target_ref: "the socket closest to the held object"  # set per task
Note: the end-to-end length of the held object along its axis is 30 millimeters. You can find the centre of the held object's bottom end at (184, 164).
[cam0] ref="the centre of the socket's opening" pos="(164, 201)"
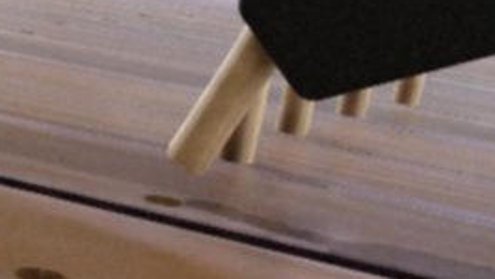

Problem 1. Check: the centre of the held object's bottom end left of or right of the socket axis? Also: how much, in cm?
right, 0.15 cm
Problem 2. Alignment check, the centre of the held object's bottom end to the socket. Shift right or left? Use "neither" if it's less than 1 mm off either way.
left
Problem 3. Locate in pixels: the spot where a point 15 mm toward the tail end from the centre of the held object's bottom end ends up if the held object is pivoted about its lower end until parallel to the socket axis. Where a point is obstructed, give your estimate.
(208, 42)
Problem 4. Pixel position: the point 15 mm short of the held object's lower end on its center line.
(251, 62)
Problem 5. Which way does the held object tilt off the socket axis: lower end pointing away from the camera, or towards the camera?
away
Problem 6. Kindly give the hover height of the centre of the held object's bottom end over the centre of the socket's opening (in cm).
0.41 cm
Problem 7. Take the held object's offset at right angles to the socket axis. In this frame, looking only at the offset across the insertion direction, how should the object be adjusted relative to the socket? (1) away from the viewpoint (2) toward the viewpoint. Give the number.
2
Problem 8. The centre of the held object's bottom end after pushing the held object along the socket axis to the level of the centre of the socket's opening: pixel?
(177, 196)
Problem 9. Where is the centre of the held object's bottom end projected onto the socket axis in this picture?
(170, 168)
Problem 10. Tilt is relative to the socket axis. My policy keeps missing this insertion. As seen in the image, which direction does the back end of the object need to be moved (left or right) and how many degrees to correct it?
Left, 22 degrees
